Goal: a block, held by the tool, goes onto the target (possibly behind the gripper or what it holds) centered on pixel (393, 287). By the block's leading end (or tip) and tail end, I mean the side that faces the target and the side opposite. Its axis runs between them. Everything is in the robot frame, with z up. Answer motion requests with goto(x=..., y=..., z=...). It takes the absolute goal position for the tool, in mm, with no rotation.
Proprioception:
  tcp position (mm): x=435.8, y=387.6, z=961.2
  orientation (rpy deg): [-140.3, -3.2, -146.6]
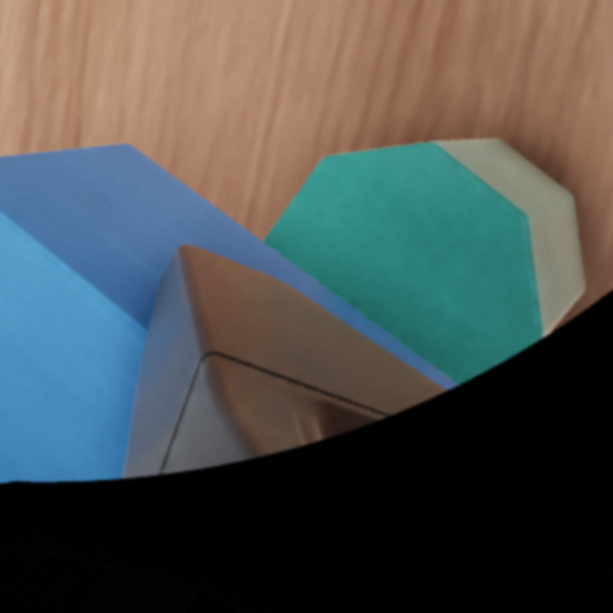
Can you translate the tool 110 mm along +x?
goto(x=545.8, y=387.6, z=961.2)
